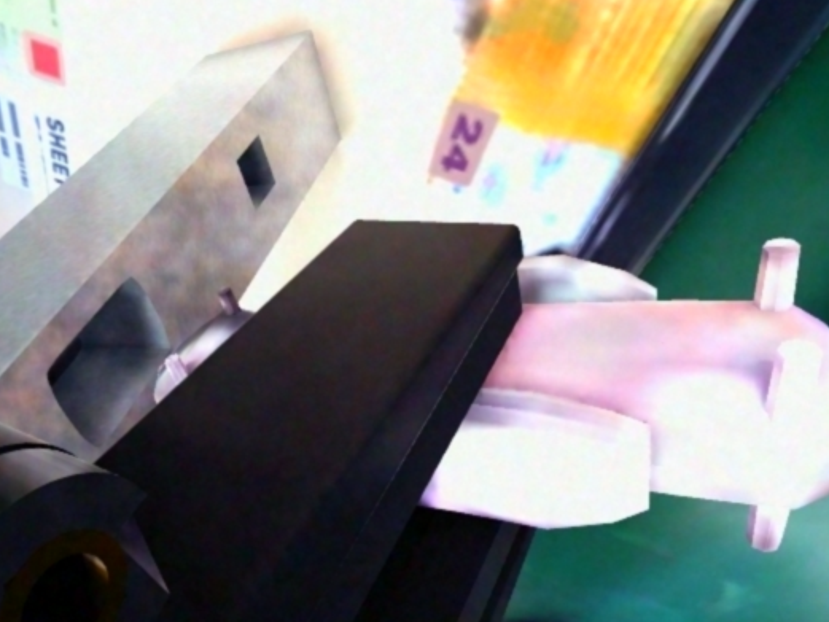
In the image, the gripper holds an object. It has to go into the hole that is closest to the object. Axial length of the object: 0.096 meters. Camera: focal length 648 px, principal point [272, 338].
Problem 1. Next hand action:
Swing the object's tail end 2° away from the viewer, pivoting on its leading end. Shift the object 1.5 mm away from the viewer. Then guide it straight in.
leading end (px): [173, 363]
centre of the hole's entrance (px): [115, 359]
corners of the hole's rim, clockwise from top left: [132, 268], [174, 344], [97, 457], [38, 379]
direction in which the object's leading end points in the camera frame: [-0.86, -0.03, 0.52]
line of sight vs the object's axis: 50°
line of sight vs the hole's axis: 48°
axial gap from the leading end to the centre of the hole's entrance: 15.6 mm
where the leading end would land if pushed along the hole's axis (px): [110, 361]
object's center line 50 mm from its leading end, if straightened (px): [444, 372]
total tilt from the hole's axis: 2°
